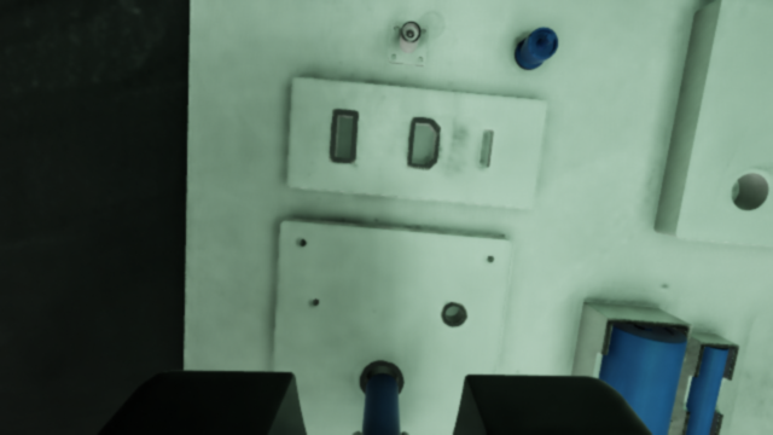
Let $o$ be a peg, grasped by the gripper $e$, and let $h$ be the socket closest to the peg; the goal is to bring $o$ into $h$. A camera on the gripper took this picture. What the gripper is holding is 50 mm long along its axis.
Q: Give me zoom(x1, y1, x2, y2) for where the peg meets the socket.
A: zoom(330, 305, 460, 435)
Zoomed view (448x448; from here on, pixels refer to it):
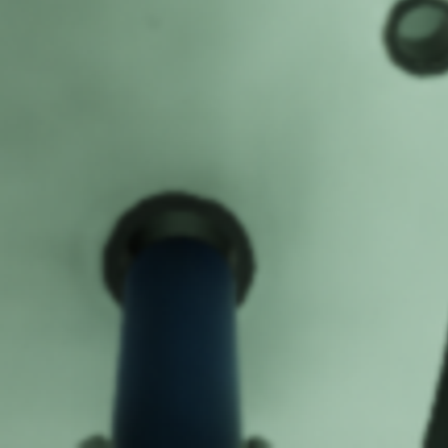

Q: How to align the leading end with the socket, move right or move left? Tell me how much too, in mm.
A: 0 mm

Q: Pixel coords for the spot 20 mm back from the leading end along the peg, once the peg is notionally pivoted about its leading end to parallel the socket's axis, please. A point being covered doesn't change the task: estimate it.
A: (178, 378)

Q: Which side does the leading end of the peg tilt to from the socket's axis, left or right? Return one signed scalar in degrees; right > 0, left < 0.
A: 0

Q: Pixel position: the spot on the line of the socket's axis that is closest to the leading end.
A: (179, 272)

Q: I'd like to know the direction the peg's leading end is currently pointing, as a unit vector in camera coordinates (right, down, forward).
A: [0.00, -0.13, 0.99]

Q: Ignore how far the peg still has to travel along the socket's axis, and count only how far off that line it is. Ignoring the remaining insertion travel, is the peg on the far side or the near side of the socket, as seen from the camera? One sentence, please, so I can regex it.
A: It is on the far side.

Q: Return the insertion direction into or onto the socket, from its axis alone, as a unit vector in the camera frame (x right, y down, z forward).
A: [-0.01, -0.13, 0.99]

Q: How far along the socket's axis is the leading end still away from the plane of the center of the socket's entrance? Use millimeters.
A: 2 mm

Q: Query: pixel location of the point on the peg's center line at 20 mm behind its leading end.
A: (178, 378)

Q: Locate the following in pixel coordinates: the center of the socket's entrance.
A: (179, 265)

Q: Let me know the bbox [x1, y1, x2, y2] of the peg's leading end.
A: [124, 233, 235, 335]

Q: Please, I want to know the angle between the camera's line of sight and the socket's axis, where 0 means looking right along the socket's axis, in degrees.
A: 32°

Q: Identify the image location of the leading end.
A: (179, 285)
